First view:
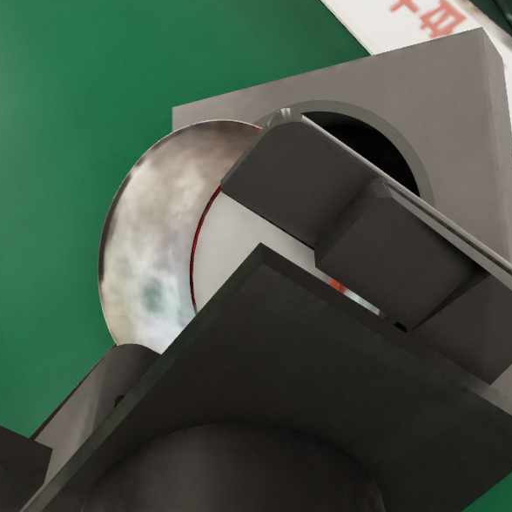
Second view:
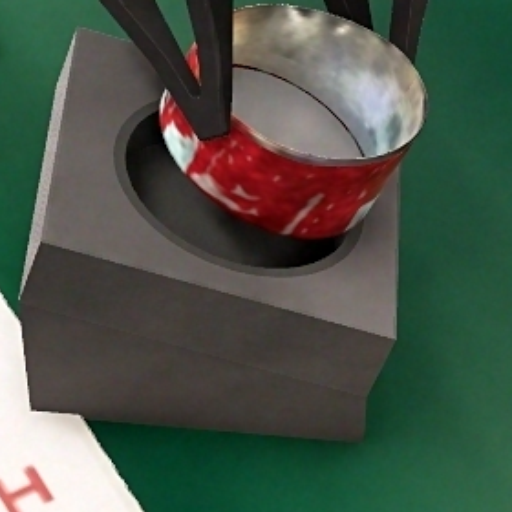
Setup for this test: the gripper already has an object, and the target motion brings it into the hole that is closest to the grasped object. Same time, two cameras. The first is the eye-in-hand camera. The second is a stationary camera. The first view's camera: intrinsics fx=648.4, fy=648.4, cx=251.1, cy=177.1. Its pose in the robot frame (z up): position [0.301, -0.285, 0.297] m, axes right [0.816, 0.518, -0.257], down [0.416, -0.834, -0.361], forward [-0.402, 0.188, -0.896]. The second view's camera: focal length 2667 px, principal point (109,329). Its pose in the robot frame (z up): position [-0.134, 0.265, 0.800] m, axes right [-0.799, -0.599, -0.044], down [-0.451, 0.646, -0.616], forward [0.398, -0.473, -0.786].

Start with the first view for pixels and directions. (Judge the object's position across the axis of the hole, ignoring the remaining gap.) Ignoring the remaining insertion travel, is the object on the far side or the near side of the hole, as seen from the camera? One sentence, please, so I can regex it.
It is on the far side.

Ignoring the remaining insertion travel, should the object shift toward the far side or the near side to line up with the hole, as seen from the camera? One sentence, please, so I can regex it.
It should shift toward the near side.

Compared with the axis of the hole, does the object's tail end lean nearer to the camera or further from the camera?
further

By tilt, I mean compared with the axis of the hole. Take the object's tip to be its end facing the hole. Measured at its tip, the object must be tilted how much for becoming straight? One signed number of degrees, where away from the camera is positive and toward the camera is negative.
+7°

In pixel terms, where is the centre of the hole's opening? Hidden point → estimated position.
(304,226)

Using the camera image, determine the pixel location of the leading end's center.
(279,264)

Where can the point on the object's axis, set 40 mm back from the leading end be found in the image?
(197,252)

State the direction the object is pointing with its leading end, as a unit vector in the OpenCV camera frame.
[0.64, 0.19, 0.75]

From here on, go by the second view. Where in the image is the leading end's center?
(266,150)

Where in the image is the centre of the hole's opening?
(239,183)

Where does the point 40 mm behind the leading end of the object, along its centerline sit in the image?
(315,74)

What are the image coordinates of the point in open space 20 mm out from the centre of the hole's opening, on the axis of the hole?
(256,142)

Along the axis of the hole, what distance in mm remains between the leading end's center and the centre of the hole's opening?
6.6 mm

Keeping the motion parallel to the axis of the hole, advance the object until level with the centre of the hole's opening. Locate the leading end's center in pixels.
(260,164)

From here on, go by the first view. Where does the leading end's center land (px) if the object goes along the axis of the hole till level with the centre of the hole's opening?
(288,265)

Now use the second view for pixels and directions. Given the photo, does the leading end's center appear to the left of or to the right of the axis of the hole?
right
